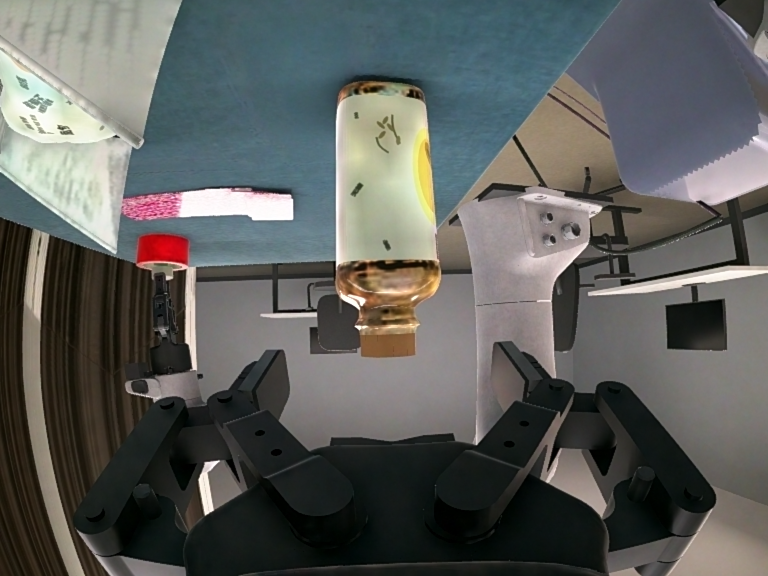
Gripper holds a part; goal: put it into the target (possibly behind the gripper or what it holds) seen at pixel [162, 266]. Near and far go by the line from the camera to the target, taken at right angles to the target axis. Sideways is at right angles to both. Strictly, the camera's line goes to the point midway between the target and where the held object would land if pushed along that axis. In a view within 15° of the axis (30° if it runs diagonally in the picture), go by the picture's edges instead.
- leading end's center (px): (162, 268)
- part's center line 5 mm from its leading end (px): (162, 271)
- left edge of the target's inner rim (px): (142, 265)
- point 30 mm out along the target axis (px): (161, 282)
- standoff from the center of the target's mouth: 4.7 mm
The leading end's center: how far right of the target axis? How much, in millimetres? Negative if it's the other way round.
0.0
